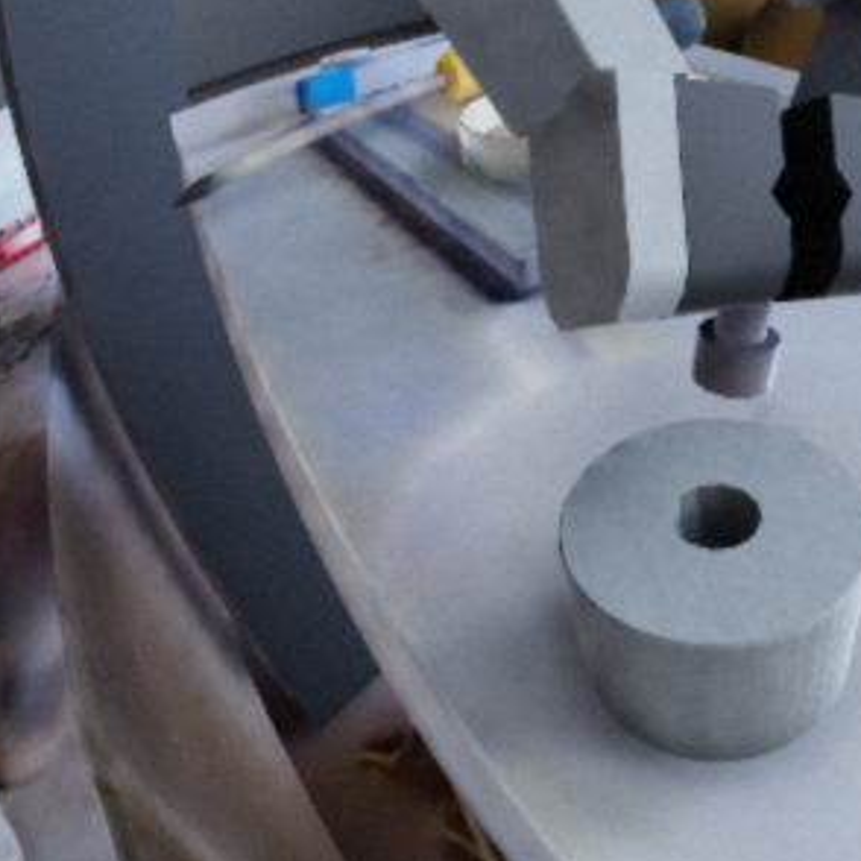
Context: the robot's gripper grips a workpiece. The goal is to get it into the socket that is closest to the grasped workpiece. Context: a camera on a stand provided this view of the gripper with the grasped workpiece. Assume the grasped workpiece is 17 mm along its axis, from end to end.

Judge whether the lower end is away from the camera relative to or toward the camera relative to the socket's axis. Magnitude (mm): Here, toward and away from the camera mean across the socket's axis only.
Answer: Away, 3.5 mm
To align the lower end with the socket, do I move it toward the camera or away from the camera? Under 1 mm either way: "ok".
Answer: Toward
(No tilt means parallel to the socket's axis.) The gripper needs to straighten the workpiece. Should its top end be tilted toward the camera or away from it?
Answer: toward
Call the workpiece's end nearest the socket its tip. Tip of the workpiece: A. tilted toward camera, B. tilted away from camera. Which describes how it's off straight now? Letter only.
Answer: A
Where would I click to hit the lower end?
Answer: (731, 377)
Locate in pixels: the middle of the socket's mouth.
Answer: (716, 515)
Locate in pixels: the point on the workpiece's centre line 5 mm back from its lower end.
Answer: (739, 331)
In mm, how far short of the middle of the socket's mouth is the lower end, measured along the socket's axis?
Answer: 15.4 mm
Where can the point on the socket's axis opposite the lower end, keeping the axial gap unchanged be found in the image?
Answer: (717, 399)
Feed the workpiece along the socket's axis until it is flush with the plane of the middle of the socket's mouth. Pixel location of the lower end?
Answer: (728, 492)
